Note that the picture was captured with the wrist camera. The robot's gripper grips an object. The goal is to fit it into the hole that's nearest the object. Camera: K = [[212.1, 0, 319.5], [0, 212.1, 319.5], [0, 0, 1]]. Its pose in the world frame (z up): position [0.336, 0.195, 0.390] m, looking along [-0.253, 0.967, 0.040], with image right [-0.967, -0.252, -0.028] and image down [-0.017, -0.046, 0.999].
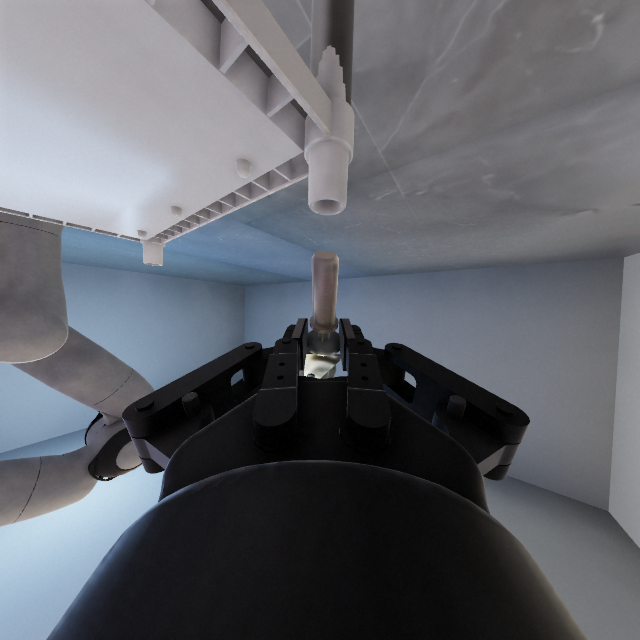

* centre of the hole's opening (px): (327, 207)
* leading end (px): (325, 254)
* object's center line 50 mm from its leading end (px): (322, 326)
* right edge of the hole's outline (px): (341, 207)
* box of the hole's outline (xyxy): [312, 199, 341, 213]
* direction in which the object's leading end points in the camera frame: [0.02, -0.78, -0.63]
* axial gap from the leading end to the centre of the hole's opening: 26 mm
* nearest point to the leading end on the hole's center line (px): (325, 255)
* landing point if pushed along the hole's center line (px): (326, 204)
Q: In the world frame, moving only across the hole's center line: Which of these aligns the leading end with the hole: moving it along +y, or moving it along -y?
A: +y
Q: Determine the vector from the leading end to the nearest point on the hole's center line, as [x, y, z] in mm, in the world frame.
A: [-1.0, 2.7, 0.0]
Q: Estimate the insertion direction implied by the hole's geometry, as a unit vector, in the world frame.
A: [0.00, 0.00, -1.00]
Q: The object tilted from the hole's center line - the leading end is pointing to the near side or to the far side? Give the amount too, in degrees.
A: near side, 37 degrees
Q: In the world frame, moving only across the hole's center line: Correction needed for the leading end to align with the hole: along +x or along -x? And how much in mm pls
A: -x, 1 mm
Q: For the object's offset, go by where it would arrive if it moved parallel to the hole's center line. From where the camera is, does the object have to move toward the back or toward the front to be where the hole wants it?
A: back
